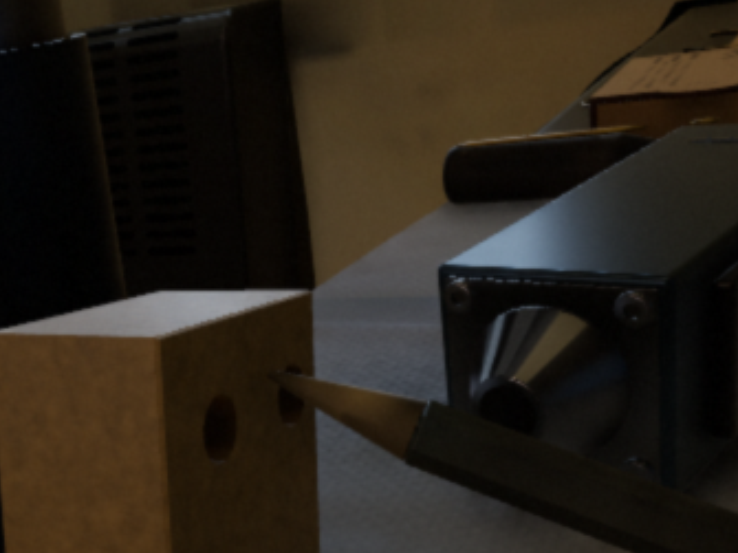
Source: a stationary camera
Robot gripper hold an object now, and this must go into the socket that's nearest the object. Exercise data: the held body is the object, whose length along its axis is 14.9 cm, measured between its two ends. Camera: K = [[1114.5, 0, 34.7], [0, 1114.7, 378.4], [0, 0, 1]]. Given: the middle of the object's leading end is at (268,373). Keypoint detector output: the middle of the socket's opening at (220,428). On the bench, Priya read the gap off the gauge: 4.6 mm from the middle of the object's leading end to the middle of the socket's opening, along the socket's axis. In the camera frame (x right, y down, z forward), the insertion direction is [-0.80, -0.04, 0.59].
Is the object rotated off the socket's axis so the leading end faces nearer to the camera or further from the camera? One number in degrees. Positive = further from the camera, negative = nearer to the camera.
-17

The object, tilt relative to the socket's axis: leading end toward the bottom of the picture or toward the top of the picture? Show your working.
Leading end at (268,373)
30 mm back along its center line: (552,481)
If it were straight, that would be at (570,387)
The difference has a component of 96.7 px toward the bottom of the picture
At about 10.43 px/mm, that's 96.7 / 10.43 = 9.3 mm
Its rear end leans asin(9.3 / 30) = 18° that way, so its leading end points toward the top of the picture
So: Up

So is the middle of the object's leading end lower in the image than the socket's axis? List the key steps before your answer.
Leading end at (268,373), socket at (220,428)
Gap along the axis ≈ 4.6 mm
Pushed straight in, it lands at (230,371)
Its miss has a component of 57.5 px toward the top of the picture
Scale that way ≈ 9.09 px/mm
Offset = 57.5 / 9.09 = 6.3 mm
So: No

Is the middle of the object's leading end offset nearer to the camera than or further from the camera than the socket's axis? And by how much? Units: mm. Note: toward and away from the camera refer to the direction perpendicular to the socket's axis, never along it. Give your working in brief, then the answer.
Leading end at (268,373), socket at (220,428)
Gap along the axis ≈ 4.6 mm
Pushed straight in, it lands at (230,371)
Its miss has a component of 6.1 px further from the camera
Scale that way ≈ 4.14 px/mm
Offset = 6.1 / 4.14 = 1.5 mm
So: Further, 1.5 mm

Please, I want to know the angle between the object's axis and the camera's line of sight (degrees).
82°

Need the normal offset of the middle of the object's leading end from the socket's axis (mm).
6.5 mm
